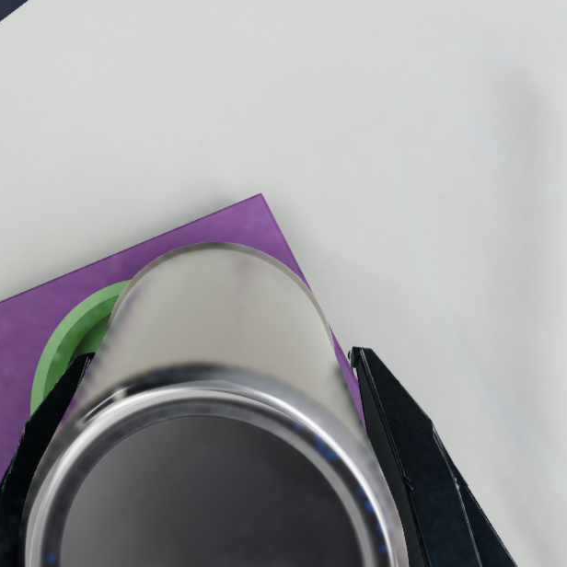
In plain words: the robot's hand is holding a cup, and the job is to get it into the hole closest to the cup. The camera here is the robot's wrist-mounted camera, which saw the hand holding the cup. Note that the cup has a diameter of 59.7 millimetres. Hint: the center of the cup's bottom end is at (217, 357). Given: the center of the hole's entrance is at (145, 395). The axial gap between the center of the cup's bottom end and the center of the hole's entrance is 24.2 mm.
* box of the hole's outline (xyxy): [42, 290, 248, 519]
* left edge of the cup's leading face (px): (103, 357)
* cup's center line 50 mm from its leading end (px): (212, 456)
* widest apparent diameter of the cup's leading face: 239 px
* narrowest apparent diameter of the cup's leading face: 227 px
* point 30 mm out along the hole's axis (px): (132, 393)
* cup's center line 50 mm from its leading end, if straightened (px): (219, 336)
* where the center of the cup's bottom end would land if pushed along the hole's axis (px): (216, 364)

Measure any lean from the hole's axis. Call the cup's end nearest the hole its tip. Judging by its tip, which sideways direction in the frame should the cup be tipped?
Left

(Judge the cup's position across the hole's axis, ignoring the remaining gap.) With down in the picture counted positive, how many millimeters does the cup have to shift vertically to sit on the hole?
8.4 mm

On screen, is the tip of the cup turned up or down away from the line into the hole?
up

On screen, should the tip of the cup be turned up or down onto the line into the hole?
down
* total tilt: 22.3°
